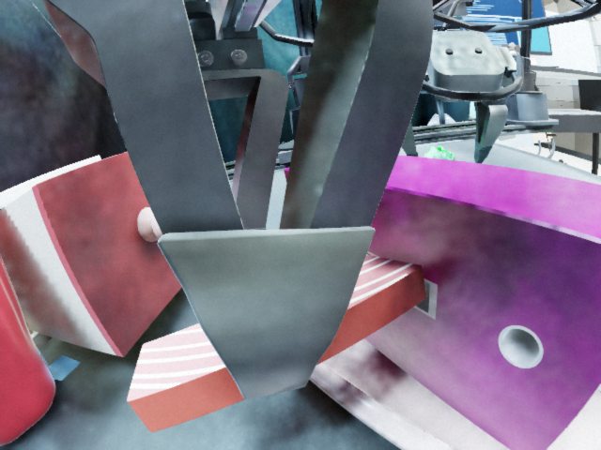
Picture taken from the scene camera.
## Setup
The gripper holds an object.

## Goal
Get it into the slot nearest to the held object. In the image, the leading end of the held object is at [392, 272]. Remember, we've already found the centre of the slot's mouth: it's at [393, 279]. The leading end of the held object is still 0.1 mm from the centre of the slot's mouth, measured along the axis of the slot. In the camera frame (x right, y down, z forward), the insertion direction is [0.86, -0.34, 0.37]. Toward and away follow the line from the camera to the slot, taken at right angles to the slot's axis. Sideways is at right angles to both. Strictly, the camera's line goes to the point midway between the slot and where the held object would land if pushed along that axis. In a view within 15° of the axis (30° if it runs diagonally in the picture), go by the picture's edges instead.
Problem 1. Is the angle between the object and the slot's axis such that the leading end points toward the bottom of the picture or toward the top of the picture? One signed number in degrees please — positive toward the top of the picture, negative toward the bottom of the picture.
-1

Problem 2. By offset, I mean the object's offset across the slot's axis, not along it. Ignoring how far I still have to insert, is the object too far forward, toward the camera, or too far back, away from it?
It's too far forward.

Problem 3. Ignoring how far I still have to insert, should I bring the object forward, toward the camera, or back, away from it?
I should bring it back.

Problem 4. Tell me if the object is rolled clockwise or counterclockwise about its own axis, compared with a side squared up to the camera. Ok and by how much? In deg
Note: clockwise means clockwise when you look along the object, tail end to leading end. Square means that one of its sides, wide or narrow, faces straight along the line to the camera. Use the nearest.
clockwise, 28°

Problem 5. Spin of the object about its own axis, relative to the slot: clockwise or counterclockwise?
counterclockwise

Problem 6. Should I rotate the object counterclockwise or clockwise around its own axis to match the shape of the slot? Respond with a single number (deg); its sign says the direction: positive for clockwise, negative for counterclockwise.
+13

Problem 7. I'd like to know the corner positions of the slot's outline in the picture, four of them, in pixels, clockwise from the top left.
[362, 250], [429, 283], [428, 313], [365, 276]

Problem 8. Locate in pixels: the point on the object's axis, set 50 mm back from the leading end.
[227, 352]

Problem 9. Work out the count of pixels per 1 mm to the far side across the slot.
1.9

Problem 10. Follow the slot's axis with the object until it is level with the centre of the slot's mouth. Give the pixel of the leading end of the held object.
[392, 272]
